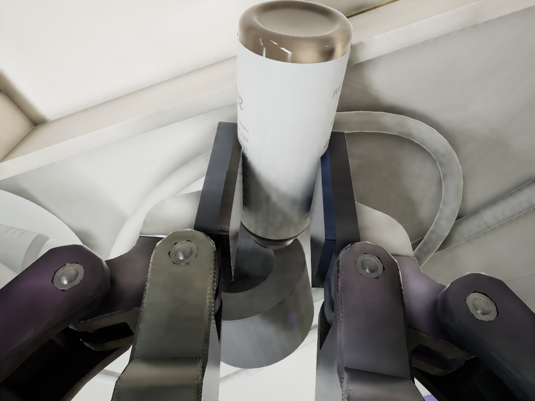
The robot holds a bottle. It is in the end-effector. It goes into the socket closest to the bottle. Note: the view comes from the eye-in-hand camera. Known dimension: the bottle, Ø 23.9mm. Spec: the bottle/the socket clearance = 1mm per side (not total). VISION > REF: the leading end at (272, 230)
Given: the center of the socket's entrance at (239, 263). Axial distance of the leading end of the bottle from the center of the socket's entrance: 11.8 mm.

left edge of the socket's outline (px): (205, 274)
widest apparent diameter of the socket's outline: 72 px
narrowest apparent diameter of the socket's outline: 51 px
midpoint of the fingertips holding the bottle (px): (280, 153)
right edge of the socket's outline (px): (273, 253)
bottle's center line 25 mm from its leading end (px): (278, 178)
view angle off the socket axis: 44.5 deg
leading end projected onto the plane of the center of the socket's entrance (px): (278, 253)
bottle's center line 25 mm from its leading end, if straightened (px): (258, 170)
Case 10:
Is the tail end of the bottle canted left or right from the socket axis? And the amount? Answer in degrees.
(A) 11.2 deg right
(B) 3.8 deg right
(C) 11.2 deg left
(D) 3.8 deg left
A
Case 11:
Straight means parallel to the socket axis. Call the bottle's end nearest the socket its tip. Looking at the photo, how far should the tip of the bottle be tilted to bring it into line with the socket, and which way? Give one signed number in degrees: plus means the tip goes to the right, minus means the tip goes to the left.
11.2°
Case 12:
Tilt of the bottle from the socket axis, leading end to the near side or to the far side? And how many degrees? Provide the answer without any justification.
far side, 12.9 deg
